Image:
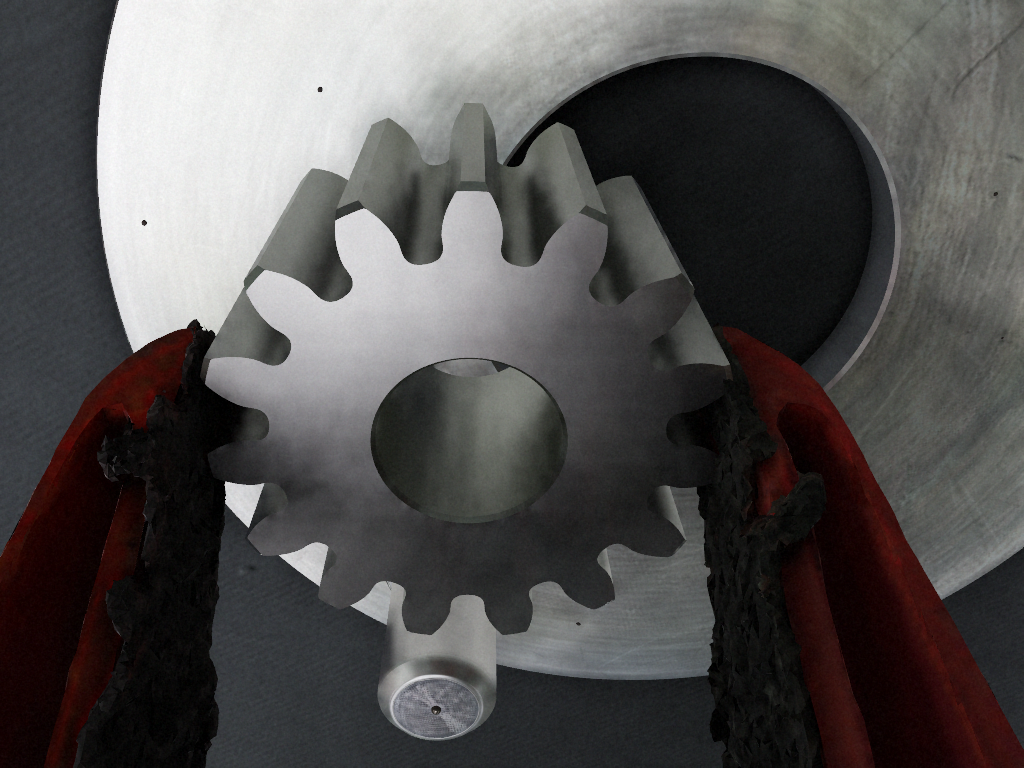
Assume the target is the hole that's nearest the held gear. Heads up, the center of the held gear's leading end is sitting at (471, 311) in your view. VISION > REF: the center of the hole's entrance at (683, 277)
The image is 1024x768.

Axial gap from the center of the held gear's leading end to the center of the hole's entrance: 15.1 mm
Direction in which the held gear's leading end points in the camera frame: [-0.03, -0.49, 0.87]
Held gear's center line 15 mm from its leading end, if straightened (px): (468, 382)
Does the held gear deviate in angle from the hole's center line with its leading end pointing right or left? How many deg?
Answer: 1° left
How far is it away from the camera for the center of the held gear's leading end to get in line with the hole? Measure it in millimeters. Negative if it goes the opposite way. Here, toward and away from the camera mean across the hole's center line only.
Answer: 8.9
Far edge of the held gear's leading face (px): (520, 473)
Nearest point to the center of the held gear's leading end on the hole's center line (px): (710, 333)
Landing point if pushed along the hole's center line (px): (473, 257)
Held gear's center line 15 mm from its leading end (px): (470, 382)
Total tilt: 1°
